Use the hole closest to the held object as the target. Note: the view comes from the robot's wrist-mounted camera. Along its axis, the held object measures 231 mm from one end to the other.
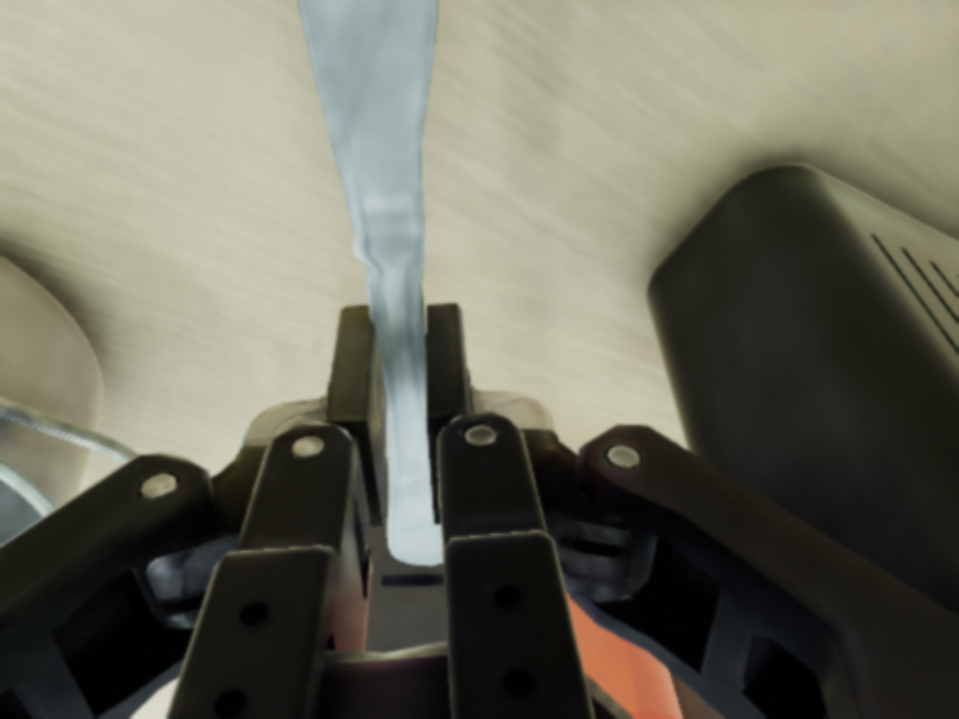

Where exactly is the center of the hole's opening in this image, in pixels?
(415, 580)
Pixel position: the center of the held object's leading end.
(430, 561)
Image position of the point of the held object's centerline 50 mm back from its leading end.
(417, 453)
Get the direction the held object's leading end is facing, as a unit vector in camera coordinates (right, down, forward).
[0.01, 0.69, 0.73]
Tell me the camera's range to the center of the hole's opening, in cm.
23.5 cm
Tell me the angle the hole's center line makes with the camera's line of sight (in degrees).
24 degrees
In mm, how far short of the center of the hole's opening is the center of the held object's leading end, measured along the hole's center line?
30.1 mm
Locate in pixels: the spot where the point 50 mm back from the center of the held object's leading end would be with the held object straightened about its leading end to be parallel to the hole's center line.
(455, 463)
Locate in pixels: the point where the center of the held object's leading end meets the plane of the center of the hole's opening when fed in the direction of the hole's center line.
(419, 604)
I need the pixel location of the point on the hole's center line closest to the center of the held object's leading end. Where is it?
(425, 535)
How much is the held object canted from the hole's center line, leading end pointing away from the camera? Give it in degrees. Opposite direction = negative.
-1
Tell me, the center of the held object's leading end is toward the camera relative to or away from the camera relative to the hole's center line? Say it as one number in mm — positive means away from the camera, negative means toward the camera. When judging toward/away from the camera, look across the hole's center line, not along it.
-7.2
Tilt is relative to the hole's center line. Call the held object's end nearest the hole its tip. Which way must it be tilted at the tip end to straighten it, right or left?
left
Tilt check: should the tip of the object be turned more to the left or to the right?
left
